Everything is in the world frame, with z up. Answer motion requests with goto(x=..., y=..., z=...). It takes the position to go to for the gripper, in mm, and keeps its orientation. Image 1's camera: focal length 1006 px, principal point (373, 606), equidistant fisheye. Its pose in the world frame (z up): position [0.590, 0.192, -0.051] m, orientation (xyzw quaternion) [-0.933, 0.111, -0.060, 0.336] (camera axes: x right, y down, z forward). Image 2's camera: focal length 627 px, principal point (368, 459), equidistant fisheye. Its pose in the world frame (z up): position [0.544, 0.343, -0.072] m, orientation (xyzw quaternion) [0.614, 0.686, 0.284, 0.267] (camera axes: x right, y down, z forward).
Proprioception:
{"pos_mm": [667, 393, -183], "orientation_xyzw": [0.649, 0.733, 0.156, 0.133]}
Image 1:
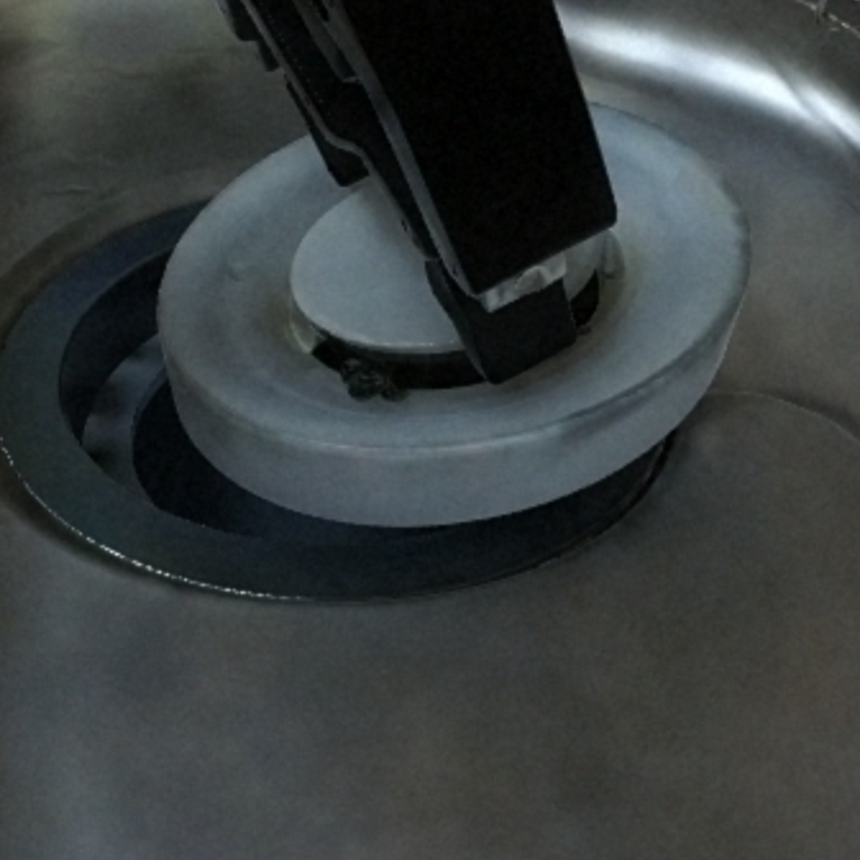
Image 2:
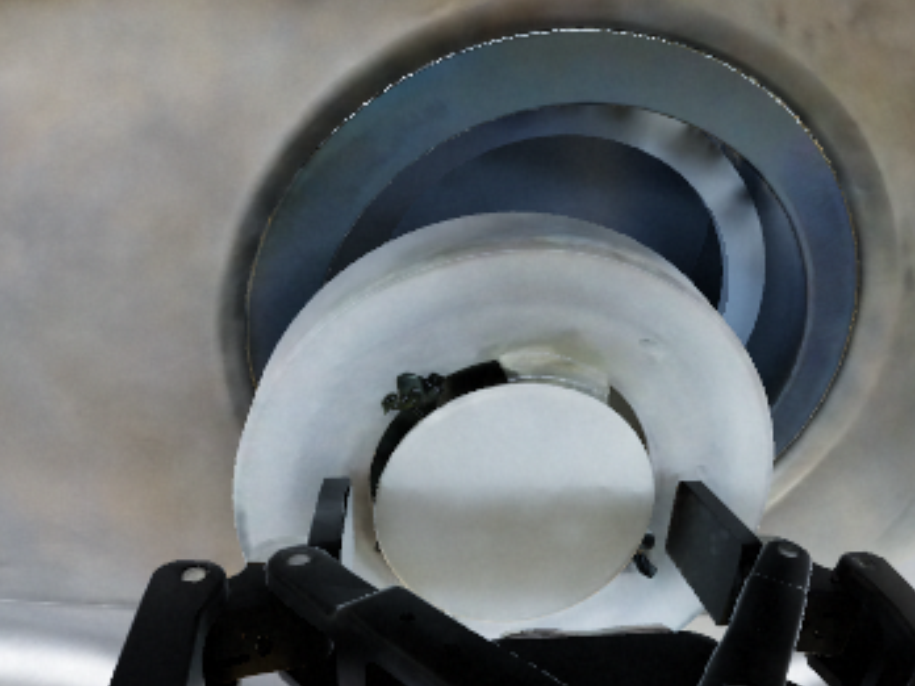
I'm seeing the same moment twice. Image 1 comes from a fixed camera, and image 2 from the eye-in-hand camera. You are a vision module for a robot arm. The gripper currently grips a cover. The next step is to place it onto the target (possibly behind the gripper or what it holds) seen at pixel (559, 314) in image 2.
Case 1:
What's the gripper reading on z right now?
-183 mm
